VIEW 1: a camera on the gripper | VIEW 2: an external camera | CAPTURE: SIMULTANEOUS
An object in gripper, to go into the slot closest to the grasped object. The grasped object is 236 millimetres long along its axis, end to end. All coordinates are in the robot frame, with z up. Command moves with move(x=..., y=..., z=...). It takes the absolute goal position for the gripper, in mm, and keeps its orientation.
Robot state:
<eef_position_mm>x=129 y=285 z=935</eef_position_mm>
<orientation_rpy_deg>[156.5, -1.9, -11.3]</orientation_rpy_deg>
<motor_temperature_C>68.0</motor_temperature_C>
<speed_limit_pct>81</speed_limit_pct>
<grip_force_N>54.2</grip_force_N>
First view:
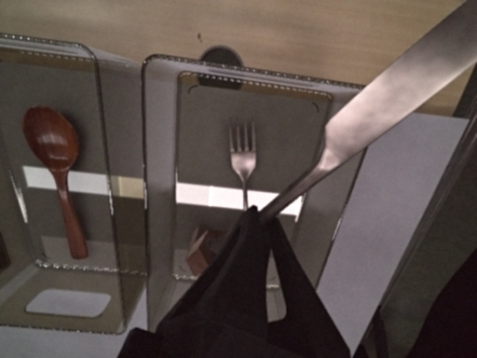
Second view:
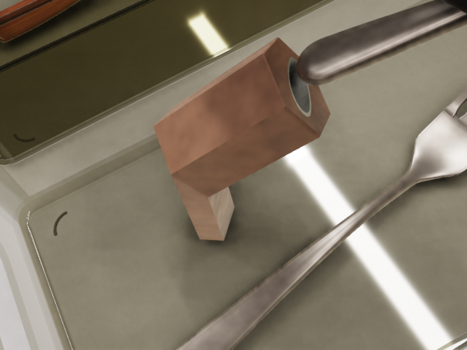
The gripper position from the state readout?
x=129 y=285 z=935
